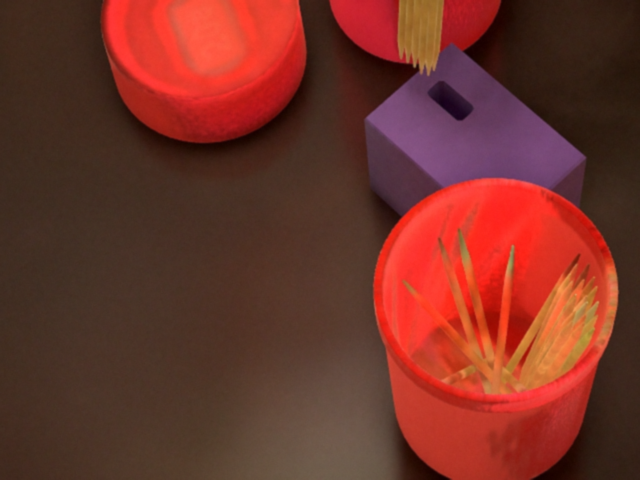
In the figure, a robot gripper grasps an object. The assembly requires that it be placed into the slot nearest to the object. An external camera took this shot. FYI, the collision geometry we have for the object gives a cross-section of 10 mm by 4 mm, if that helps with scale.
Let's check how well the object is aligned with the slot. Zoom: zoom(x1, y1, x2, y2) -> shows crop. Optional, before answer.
zoom(340, 0, 520, 180)
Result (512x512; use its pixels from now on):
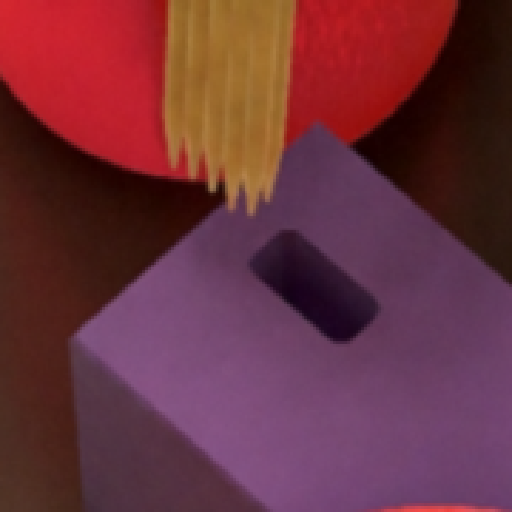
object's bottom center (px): [219, 187]
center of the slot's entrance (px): [314, 286]
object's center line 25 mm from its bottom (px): [230, 14]
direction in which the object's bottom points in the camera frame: [0.01, 0.46, 0.89]
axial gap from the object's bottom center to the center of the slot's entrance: 9.7 mm
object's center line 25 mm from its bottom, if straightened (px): [213, 27]
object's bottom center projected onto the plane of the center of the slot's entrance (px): [221, 245]
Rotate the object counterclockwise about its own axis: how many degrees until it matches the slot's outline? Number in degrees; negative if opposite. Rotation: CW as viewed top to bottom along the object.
-5.8
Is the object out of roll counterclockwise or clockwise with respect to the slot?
counterclockwise
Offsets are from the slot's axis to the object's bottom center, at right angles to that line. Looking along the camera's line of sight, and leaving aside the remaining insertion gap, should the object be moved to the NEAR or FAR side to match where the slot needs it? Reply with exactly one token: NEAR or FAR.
NEAR
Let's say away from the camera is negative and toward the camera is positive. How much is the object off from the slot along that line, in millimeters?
-4.0 mm
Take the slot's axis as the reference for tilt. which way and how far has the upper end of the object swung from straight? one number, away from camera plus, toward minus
+2.7°
